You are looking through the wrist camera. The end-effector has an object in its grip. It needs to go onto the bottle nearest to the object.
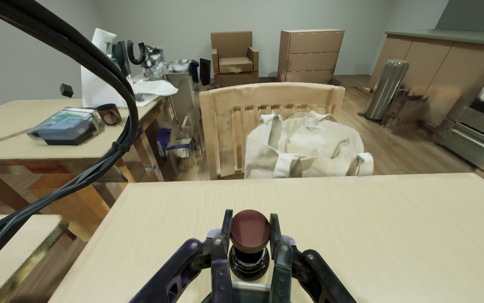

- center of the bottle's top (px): (248, 247)
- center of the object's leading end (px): (249, 232)
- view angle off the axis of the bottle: 25°
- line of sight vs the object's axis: 28°
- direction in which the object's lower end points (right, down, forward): [-0.04, 0.79, 0.61]
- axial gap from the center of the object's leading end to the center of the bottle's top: 17.1 mm
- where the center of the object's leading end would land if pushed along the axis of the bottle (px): (249, 240)
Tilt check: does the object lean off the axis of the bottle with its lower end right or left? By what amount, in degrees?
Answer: left, 4°
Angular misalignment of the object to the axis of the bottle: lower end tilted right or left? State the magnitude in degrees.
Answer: left, 4°
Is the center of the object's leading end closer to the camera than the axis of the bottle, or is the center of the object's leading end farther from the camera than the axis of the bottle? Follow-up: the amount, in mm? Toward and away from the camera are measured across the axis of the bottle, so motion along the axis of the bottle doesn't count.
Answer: farther, 7.1 mm
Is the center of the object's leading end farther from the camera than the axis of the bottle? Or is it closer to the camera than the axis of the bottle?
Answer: farther
